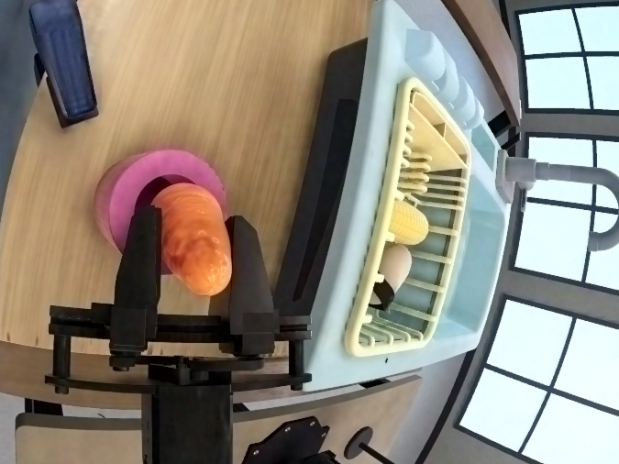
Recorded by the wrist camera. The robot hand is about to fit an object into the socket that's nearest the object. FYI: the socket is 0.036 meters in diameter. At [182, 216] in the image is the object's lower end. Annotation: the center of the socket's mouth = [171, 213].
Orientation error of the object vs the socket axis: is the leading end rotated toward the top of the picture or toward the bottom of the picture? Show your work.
Leading end at [182, 216]
50 mm back along its center line: [206, 271]
If it were straight, that would be at [242, 233]
The difference has a component of 45.8 px toward the bottom of the picture
At about 3.13 px/mm, that's 45.8 / 3.13 = 14.6 mm
Its rear end leans asin(14.6 / 50) = 17° that way, so its leading end points toward the top of the picture
So: Up

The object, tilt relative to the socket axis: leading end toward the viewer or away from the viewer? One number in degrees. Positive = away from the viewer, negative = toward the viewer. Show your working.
Leading end at [182, 216]
50 mm back along its center line: [206, 271]
If it were straight, that would be at [242, 233]
The difference has a component of 18.8 px toward the viewer
At about 2.67 px/mm, that's 18.8 / 2.67 = 7.0 mm
Its rear end leans asin(7.0 / 50) = 8° that way, so its leading end points away from the viewer
So: +8

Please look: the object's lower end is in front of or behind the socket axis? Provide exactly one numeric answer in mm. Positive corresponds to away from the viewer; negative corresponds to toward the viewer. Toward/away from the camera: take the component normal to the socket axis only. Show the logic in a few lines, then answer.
Leading end at [182, 216], socket at [171, 213]
Gap along the axis ≈ 5.9 mm
Pushed straight in, it lands at [177, 214]
Its miss has a component of 6.0 px away from the viewer
Scale that way ≈ 1.99 px/mm
Offset = 6.0 / 1.99 = 3.0 mm
So: +3.0

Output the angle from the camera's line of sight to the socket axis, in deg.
22

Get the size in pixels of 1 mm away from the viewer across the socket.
2.0
